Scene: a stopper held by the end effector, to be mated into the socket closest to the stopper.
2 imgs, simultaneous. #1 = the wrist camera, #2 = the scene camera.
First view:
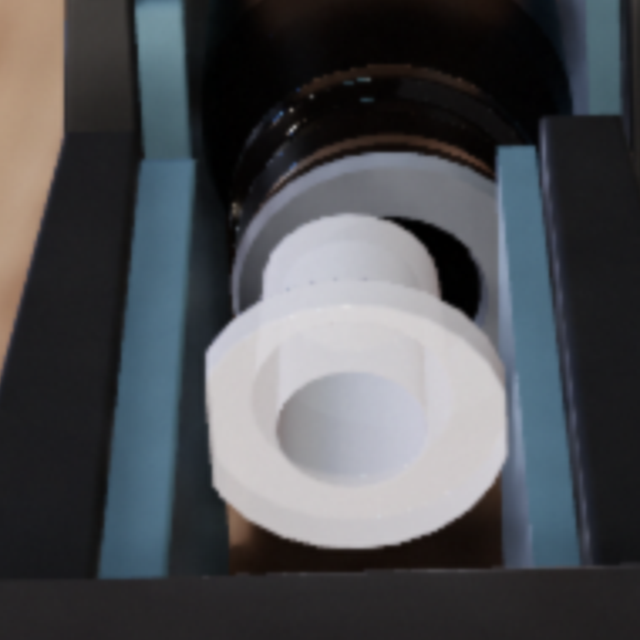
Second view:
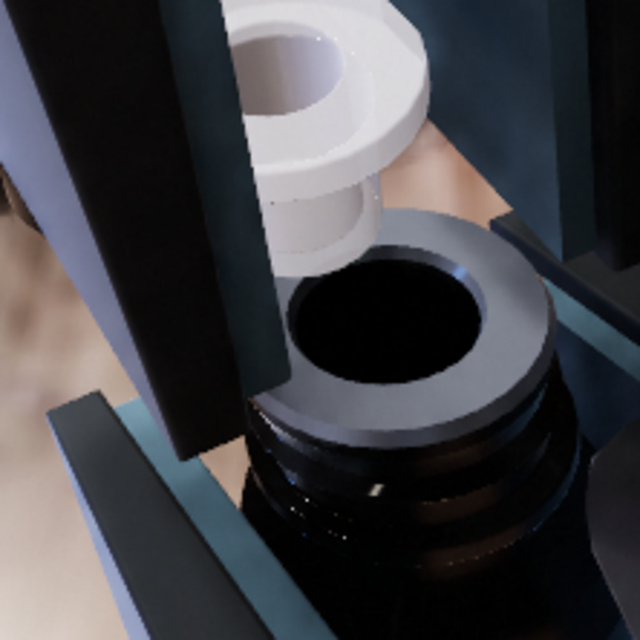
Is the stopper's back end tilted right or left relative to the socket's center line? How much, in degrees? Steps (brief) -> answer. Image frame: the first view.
Leading end at [350, 283]
10 mm back along its center line: [351, 401]
If it were straight, that would be at [351, 387]
The difference has a component of 0.0 px right
At about 18.58 px/mm, that's 0.0 / 18.58 = 0.0 mm
Its back end leans asin(0.0 / 10) = 0° that way
Answer: 0 degrees

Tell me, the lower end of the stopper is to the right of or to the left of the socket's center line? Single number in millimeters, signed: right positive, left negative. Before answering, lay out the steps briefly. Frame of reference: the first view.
Leading end at [350, 283], socket at [391, 299]
Gap along the axis ≈ 5.3 mm
Pushed straight in, it lands at [350, 232]
Its miss has a component of 39.9 px left
Scale that way ≈ 16.88 px/mm
Offset = 39.9 / 16.88 = 2.4 mm
Answer: -2.4

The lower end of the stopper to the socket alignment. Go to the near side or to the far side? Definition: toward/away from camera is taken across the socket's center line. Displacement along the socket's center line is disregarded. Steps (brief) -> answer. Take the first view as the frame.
The first view: leading end at [350, 283], socket at [391, 299]
The second view: leading end at [297, 216], socket at [384, 312]
Let g be the gap along the axis, d the offset away from the first view's camera, and s the offset to the right in the first view
s ≈ -2.4 mm
In the first view it looks -1.0 mm out along the axis: 0.56 g + 0.83 d + 0.01 s = -1.0
In the second view it looks 6.3 mm out along the axis: 0.71 g - 0.65 d + 0.25 s = 6.3
Solving: g = 5.3 mm, d = -4.8 mm
Answer: Far side

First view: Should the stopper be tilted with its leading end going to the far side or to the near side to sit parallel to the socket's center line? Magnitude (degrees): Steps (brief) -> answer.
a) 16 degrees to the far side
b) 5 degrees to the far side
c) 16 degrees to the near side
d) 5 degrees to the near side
If it were straight, the stopper would be seen about 34° from end-on
It's seen about 39° from end-on
Its back end leans 39 - 34 = 5° to the far side, so its leading end points to the near side
Answer: b
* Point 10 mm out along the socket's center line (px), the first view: [394, 400]
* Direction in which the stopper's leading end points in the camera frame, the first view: [0.01, -0.50, 0.86]
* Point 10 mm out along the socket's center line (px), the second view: [359, 187]
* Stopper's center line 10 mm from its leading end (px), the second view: [276, 97]
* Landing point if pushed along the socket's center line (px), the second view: [311, 280]

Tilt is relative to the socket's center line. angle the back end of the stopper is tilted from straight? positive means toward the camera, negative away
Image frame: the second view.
+5°
